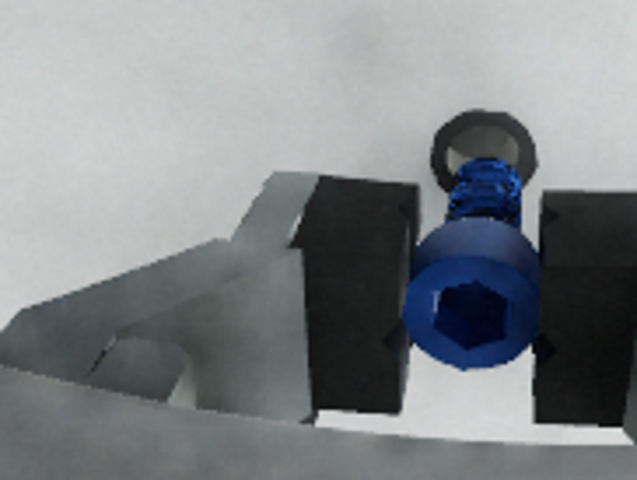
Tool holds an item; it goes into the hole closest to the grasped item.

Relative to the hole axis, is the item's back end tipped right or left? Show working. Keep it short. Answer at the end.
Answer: Leading end at [486, 186]
20 mm back along its center line: [476, 268]
If it were straight, that would be at [504, 271]
The difference has a component of 27.1 px left
At about 10.23 px/mm, that's 27.1 / 10.23 = 2.6 mm
Its back end leans asin(2.6 / 20) = 7° that way, so its leading end points right
=> Left

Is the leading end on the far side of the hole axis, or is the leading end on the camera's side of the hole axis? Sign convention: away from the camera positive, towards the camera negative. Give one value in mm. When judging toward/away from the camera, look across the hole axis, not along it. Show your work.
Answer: Leading end at [486, 186], hole at [483, 158]
Gap along the axis ≈ 3.3 mm
Pushed straight in, it lands at [484, 174]
Its miss has a component of 16.4 px away from the camera
Scale that way ≈ 7.43 px/mm
Offset = 16.4 / 7.43 = 2.2 mm
=> 2.2

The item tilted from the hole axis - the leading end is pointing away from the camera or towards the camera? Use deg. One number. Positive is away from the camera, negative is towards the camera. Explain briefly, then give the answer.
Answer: Leading end at [486, 186]
20 mm back along its center line: [476, 268]
If it were straight, that would be at [504, 271]
The difference has a component of 7.5 px towards the camera
At about 8.53 px/mm, that's 7.5 / 8.53 = 0.9 mm
Its back end leans asin(0.9 / 20) = 3° that way, so its leading end points away from the camera
=> 3

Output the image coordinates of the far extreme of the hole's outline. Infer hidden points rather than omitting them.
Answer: [490, 190]

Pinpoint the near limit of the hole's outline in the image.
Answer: [476, 125]

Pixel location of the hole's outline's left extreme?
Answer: [447, 165]

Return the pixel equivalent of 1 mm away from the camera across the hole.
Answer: 7.5

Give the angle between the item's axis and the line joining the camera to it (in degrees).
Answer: 25

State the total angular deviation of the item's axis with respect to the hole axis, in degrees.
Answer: 8
